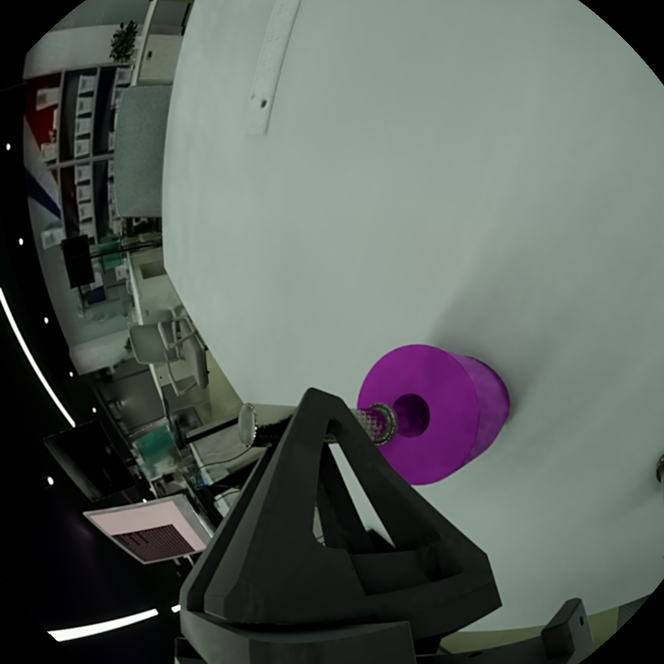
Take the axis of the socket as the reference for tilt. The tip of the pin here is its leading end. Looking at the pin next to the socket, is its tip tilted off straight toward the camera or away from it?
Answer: Its tip is tilted off toward the camera.

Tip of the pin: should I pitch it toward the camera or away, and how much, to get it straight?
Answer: Away, 3°

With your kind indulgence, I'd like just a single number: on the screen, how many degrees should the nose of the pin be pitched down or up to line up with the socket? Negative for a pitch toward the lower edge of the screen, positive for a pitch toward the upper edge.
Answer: +3°

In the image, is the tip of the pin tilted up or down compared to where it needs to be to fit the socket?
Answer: down

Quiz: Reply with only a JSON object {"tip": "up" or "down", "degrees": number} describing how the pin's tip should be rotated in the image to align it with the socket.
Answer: {"tip": "up", "degrees": 3}

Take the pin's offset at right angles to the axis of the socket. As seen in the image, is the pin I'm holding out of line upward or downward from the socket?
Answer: downward

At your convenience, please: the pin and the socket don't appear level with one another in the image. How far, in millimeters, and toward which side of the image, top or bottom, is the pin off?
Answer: Toward the bottom, 2.1 mm

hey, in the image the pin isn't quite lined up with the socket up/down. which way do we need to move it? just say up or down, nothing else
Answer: up

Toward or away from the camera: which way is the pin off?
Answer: Away from the camera
